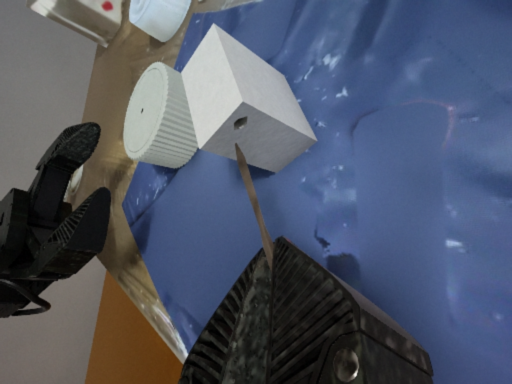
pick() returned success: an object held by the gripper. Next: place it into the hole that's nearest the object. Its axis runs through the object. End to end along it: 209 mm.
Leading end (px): (235, 143)
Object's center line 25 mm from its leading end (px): (250, 188)
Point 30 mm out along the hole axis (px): (259, 178)
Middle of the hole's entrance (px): (240, 123)
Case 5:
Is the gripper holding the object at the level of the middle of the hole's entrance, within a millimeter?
No
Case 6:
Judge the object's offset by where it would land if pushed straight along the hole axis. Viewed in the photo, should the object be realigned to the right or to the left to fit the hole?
Right
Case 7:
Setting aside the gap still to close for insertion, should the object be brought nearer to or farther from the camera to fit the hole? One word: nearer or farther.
nearer
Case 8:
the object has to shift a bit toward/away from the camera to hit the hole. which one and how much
toward, 6.9 mm
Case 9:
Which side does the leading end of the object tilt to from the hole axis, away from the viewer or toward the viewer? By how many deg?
1 degree away
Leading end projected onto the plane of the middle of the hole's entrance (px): (233, 136)
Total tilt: 1 degree
